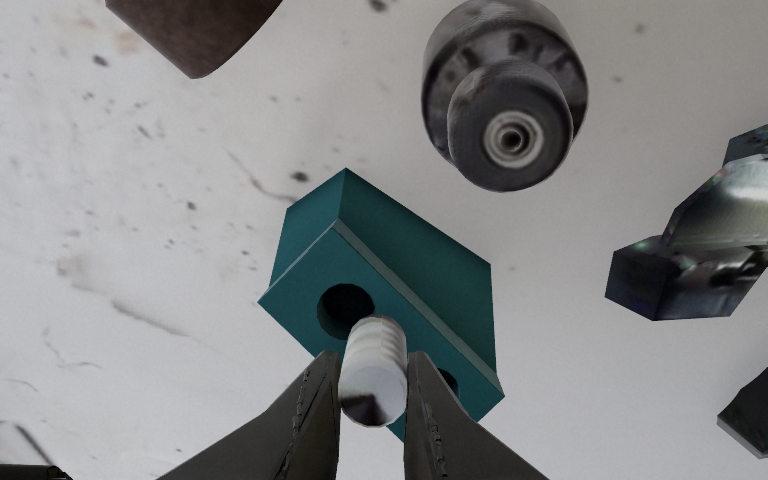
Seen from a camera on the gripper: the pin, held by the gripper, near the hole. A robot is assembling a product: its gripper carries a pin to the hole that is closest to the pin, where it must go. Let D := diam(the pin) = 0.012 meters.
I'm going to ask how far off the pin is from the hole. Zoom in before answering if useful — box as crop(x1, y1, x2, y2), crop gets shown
crop(270, 260, 460, 450)
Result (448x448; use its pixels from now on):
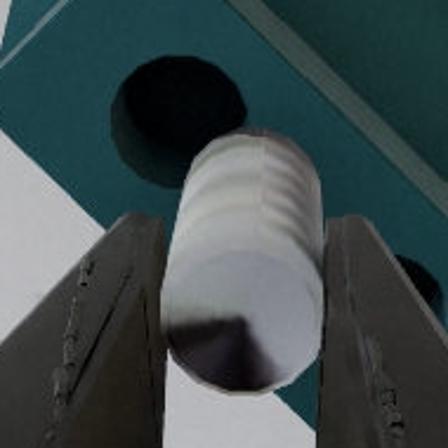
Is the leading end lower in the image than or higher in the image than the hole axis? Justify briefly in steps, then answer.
Leading end at [252, 190], hole at [178, 122]
Gap along the axis ≈ 23.6 mm
Pushed straight in, it lands at [259, 129]
Its miss has a component of 6.6 px down in the image
Scale that way ≈ 9.64 px/mm
Offset = 6.6 / 9.64 = 0.7 mm
So: Lower
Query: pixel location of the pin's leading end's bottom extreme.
[252, 256]
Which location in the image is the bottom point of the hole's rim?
[179, 190]
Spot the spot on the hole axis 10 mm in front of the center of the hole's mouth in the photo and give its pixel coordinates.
[172, 145]
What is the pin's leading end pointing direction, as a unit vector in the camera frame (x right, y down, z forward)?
[0.01, -0.12, 0.99]
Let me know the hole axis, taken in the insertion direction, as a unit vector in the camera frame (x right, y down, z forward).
[0.02, -0.14, 0.99]
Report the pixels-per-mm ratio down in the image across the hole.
9.6
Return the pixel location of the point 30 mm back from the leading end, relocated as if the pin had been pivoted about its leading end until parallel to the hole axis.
[241, 296]
